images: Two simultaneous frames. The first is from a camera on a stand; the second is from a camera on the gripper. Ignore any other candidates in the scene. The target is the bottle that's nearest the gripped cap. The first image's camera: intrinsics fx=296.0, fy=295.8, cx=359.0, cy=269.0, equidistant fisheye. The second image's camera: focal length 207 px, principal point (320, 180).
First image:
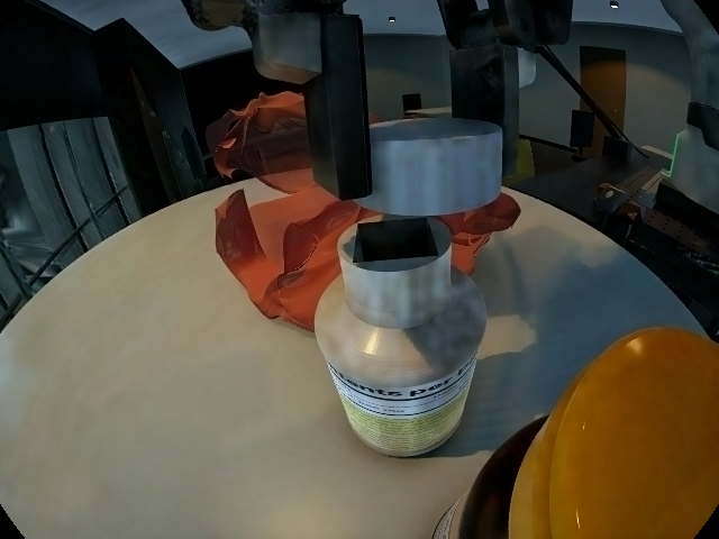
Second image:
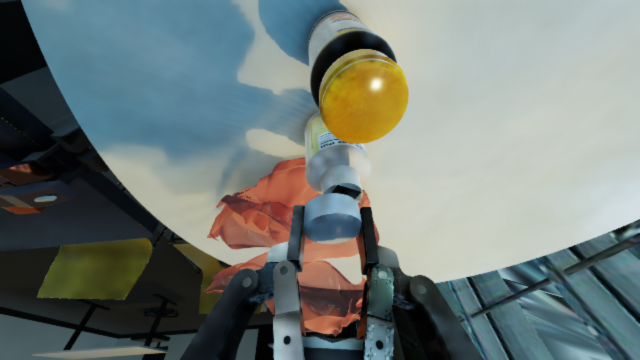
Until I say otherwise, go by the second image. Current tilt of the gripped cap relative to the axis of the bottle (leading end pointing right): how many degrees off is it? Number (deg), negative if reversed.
+1

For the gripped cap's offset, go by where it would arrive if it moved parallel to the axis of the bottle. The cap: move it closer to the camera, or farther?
Farther

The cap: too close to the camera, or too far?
Too close

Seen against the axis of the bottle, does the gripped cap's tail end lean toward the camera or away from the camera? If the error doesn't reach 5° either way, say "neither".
neither

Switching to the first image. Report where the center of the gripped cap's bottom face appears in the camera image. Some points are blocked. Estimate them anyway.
(425, 184)

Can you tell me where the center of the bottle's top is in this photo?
(393, 237)

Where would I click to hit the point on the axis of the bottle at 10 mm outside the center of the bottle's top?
(390, 203)

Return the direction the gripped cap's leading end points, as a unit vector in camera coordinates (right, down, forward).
[0.14, 0.82, 0.56]

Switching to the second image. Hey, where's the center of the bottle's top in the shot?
(342, 197)

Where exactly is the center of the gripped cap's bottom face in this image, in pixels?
(331, 211)

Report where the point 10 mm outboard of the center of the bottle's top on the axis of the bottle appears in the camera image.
(344, 207)

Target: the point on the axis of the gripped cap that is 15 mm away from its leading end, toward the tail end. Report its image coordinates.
(333, 229)

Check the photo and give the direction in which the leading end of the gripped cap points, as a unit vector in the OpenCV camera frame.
[-0.06, -0.72, 0.69]

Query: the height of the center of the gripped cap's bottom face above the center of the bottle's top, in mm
12.8 mm

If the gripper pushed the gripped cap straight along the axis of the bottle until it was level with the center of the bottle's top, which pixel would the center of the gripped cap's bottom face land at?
(329, 197)

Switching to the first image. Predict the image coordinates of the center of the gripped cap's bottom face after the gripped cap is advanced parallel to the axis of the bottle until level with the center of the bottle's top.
(427, 227)
